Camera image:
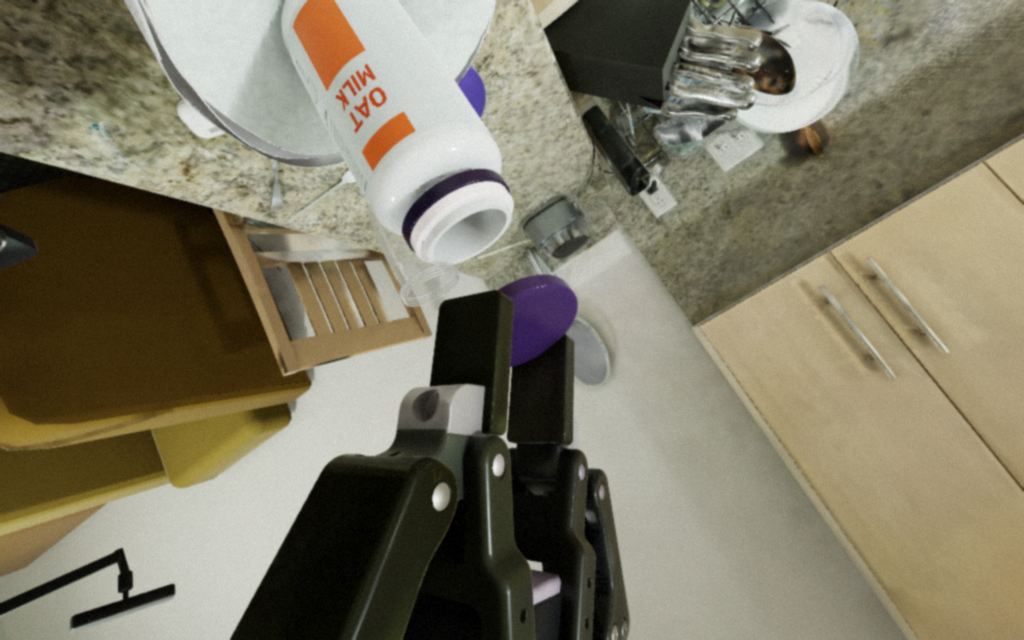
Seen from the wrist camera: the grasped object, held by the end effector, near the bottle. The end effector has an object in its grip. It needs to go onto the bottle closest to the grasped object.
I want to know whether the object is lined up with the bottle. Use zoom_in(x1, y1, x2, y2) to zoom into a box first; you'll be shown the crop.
zoom_in(380, 140, 610, 370)
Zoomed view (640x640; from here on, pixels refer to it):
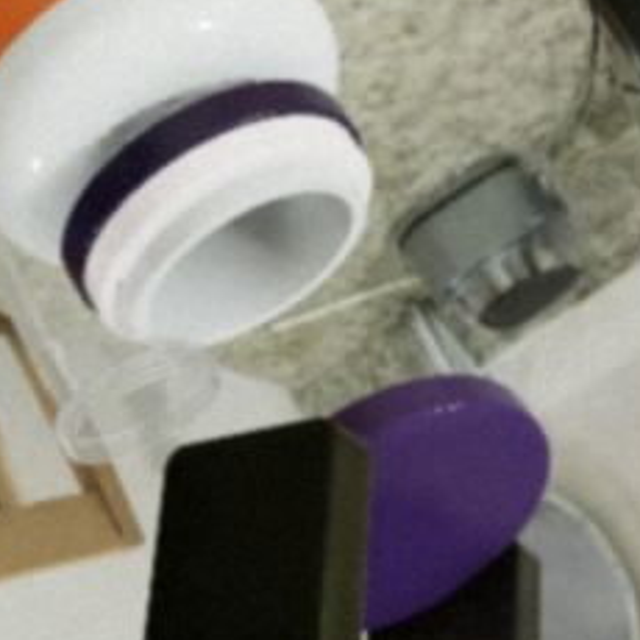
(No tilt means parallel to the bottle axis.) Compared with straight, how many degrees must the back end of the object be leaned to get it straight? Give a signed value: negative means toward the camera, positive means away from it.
+23°
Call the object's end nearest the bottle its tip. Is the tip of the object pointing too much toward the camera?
No
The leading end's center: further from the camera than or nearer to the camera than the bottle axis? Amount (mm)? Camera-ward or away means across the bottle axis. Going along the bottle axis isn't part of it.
Further, 0.2 mm
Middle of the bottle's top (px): (253,271)
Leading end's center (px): (388,499)
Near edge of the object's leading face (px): (334,411)
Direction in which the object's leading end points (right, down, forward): [-0.43, -0.71, 0.56]
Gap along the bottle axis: 32.7 mm
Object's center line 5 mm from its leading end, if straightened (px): (410,536)
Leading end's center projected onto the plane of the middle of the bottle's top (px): (253,272)
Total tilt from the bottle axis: 23°
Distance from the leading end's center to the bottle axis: 0.2 mm
